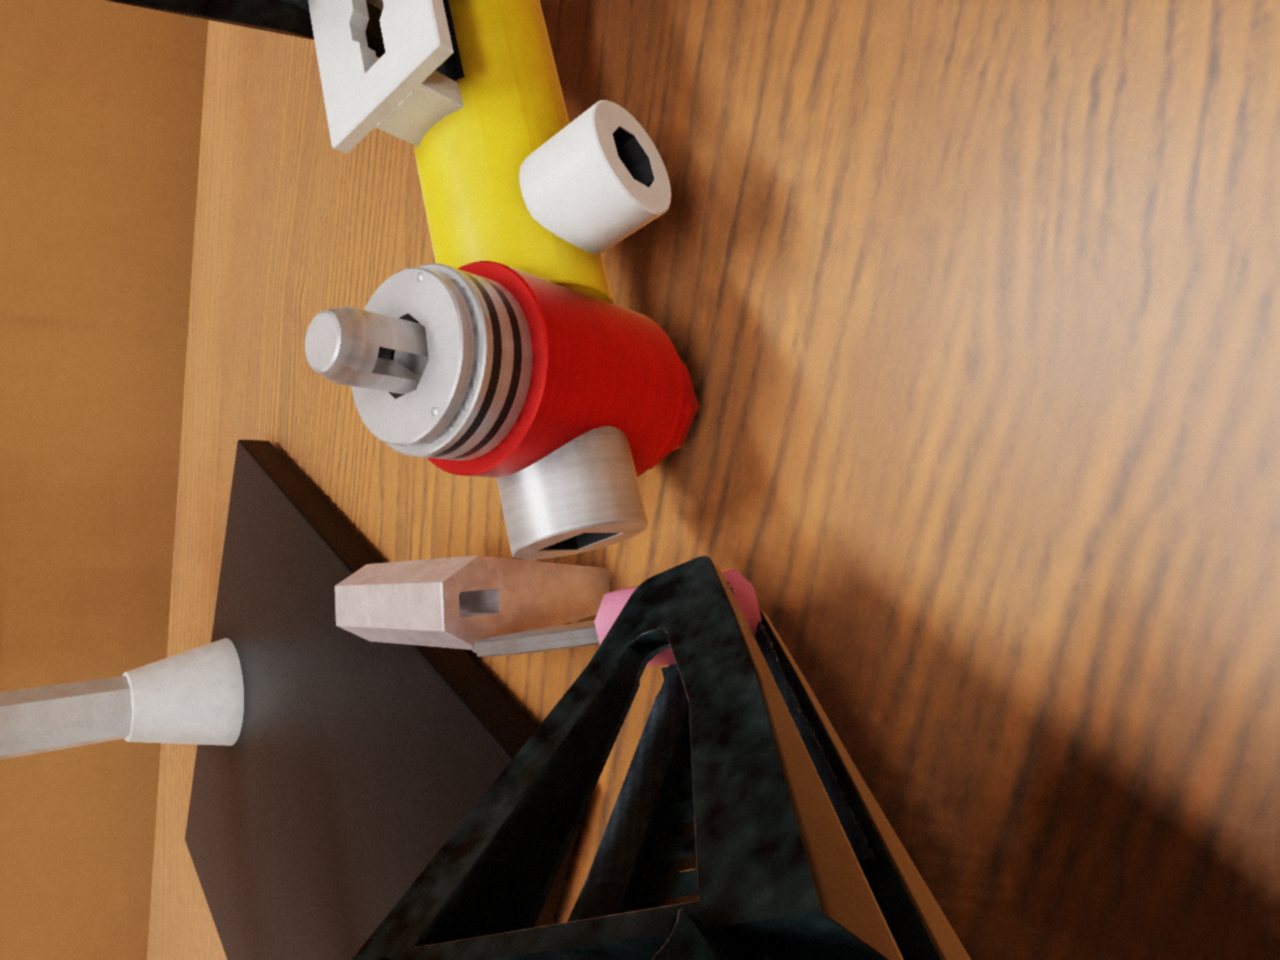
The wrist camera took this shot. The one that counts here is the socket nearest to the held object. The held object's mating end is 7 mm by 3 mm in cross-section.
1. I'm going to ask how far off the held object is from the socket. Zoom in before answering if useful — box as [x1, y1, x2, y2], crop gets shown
[420, 560, 640, 780]
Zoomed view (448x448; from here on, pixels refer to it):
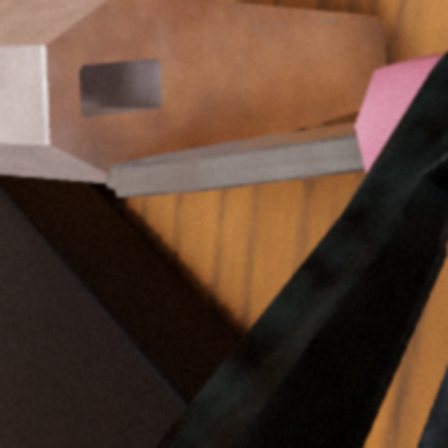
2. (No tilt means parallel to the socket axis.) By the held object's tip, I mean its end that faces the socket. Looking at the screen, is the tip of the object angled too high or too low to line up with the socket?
Too low
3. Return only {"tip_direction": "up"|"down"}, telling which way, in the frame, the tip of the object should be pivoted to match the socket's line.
{"tip_direction": "up"}
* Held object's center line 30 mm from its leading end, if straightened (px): (304, 197)
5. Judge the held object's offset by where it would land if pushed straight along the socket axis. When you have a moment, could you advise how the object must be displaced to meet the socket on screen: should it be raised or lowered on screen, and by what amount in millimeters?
Raised, 8.7 mm
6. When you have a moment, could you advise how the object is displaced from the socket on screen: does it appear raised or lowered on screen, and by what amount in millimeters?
Lowered, 8.7 mm
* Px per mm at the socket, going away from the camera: 9.2
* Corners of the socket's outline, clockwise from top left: (78, 65), (160, 57), (162, 108), (81, 117)
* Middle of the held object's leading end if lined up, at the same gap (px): (122, 87)
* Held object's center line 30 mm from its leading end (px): (334, 149)
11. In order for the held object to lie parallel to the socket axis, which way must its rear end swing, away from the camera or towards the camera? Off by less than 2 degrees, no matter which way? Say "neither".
Towards
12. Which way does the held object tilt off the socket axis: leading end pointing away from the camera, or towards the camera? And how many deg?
Towards, 6 degrees
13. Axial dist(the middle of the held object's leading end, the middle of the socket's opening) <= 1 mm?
Yes
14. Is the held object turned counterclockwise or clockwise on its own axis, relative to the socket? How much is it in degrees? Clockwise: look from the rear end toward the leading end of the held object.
Counterclockwise, 8 degrees
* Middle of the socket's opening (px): (121, 87)
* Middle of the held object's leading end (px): (108, 181)
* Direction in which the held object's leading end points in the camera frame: [-0.75, 0.22, 0.63]
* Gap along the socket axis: 0.2 mm
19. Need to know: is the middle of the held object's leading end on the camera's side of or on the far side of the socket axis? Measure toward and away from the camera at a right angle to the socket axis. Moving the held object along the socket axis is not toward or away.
Camera's side
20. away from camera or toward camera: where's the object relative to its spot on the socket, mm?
toward camera, 0.7 mm
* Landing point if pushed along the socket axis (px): (107, 181)
